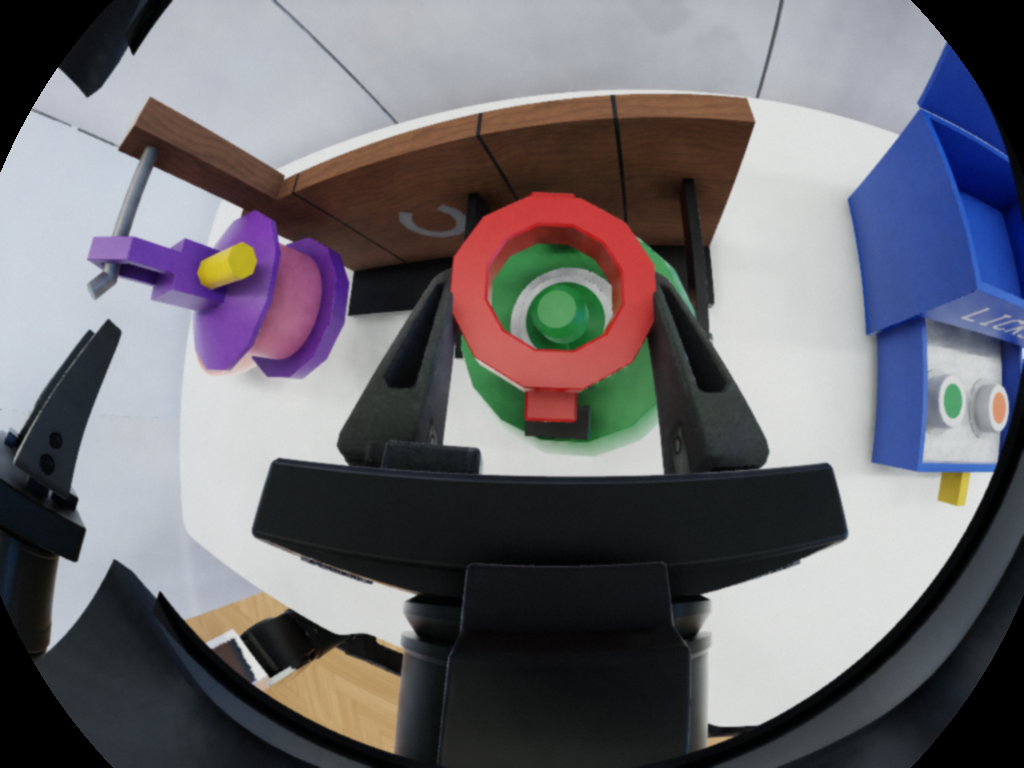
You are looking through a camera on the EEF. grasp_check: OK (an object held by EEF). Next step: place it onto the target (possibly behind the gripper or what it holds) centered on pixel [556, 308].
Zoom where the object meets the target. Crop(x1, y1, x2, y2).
crop(370, 150, 700, 480)
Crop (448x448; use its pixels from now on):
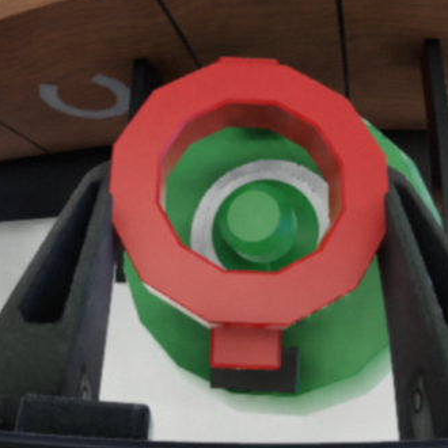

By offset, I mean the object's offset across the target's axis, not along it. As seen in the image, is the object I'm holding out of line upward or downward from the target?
upward

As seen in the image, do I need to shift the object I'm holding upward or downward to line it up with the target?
downward

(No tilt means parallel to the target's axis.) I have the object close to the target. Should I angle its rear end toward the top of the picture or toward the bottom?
Bottom

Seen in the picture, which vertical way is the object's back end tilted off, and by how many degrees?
Up, 1.8°

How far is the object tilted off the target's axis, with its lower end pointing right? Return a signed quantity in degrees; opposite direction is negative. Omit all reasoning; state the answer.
-15.5

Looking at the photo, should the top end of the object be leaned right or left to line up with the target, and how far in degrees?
Left, 15.5°
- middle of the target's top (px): [253, 215]
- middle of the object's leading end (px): [247, 201]
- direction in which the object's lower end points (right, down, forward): [0.04, 0.11, 0.99]
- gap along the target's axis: 10 mm
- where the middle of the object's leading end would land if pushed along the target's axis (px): [255, 213]
